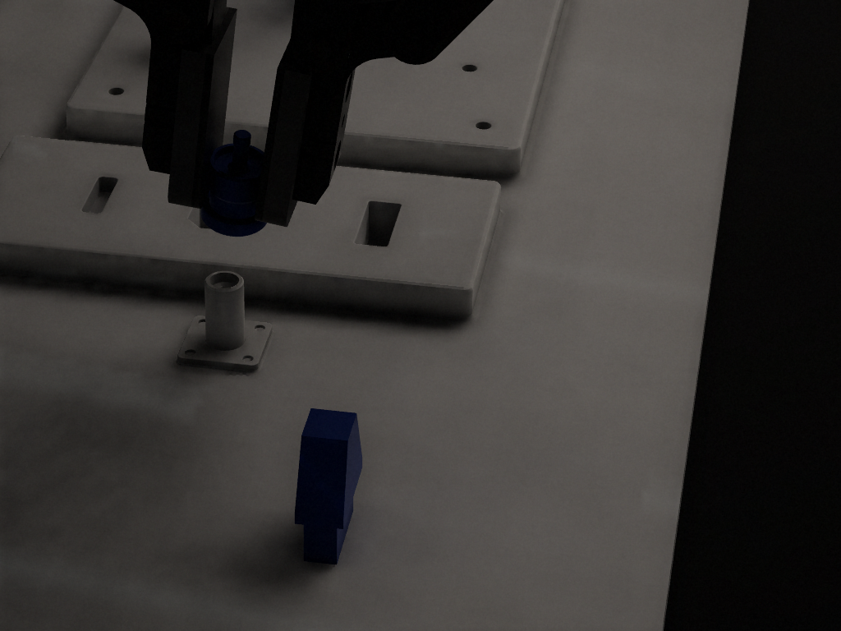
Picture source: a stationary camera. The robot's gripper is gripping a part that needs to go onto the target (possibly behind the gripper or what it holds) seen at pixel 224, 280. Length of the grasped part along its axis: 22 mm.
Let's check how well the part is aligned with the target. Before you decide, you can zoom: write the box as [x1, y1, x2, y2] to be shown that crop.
[110, 70, 400, 360]
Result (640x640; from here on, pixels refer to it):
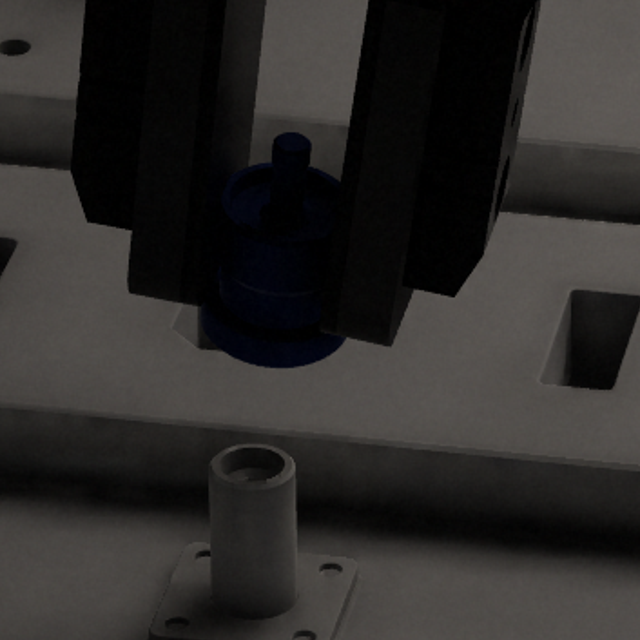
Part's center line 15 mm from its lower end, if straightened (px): (272, 185)
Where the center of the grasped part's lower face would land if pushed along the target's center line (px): (276, 448)
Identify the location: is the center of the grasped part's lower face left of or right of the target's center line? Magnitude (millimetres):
2.3 mm right
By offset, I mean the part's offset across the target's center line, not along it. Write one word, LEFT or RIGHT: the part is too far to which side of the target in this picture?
RIGHT
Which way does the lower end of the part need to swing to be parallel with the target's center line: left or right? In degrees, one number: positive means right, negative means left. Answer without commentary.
+5
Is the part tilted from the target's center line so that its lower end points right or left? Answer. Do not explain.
Left
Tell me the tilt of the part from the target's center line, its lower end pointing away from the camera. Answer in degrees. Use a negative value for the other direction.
+9
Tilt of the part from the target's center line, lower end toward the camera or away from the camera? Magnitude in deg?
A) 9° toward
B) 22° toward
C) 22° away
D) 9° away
D
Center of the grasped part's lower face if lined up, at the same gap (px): (249, 339)
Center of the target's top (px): (252, 464)
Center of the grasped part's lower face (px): (274, 324)
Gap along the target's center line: 13.8 mm
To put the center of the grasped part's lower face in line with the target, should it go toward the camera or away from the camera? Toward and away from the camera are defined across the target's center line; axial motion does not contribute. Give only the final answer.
Toward
